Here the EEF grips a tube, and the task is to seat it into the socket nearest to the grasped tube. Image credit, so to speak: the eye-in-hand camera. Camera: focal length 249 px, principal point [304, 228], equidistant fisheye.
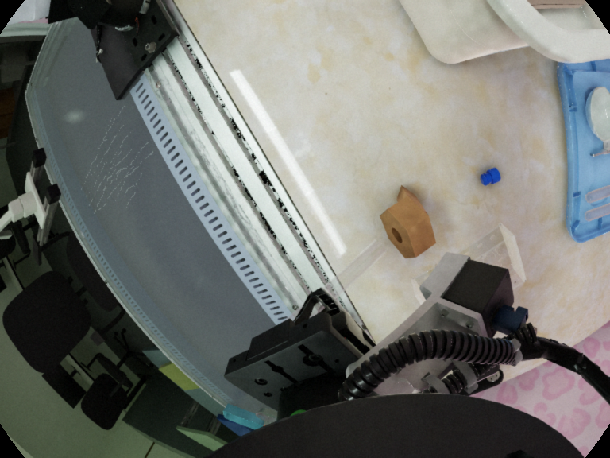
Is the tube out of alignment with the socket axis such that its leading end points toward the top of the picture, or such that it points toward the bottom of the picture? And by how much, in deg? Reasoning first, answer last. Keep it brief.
Leading end at [380, 245]
50 mm back along its center line: [338, 284]
If it were straight, that would be at [332, 275]
The difference has a component of 11.1 px toward the bottom of the picture
At about 1.16 px/mm, that's 11.1 / 1.16 = 9.6 mm
Its rear end leans asin(9.6 / 50) = 11° that way, so its leading end points toward the top of the picture
So: Up, 11 deg

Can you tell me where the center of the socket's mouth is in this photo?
[396, 235]

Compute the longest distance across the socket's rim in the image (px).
18 px

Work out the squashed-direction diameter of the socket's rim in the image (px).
6 px

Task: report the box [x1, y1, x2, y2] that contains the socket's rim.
[391, 227, 402, 243]

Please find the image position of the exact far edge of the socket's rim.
[394, 236]

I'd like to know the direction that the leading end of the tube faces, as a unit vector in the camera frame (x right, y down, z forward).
[0.75, -0.65, 0.08]

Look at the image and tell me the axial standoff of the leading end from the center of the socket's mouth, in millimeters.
19.1 mm

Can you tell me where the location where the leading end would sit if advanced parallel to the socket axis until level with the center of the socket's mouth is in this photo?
[397, 234]
